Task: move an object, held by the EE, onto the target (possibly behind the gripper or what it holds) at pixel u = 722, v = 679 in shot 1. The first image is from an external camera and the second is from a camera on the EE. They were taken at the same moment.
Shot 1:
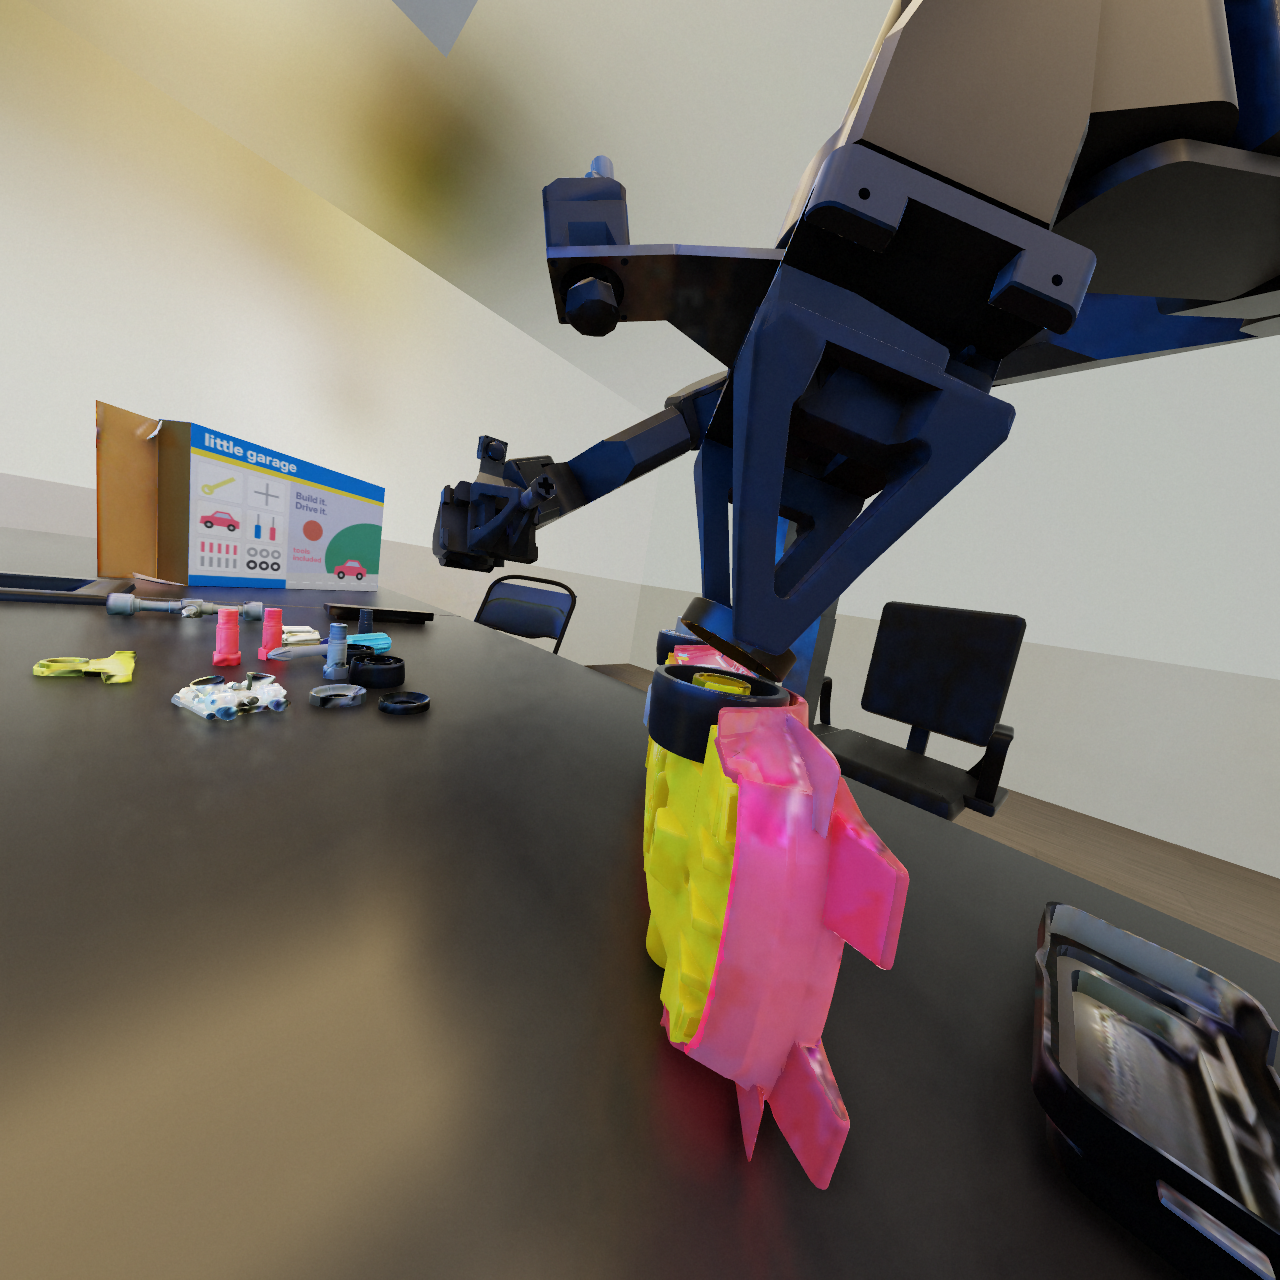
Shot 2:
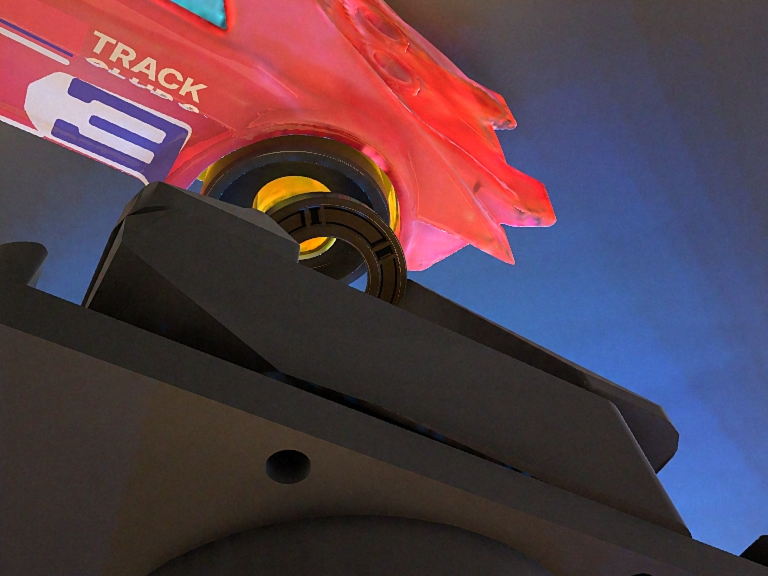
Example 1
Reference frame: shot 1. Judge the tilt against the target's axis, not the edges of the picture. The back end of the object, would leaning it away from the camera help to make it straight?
No
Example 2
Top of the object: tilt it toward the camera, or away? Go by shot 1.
Toward
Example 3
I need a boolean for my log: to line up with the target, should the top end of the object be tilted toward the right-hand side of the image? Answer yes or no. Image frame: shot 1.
no
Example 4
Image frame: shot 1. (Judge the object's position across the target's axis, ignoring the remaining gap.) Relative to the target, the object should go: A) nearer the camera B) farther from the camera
B
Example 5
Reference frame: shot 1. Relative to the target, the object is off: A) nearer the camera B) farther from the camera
A
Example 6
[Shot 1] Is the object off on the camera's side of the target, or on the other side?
the camera's side
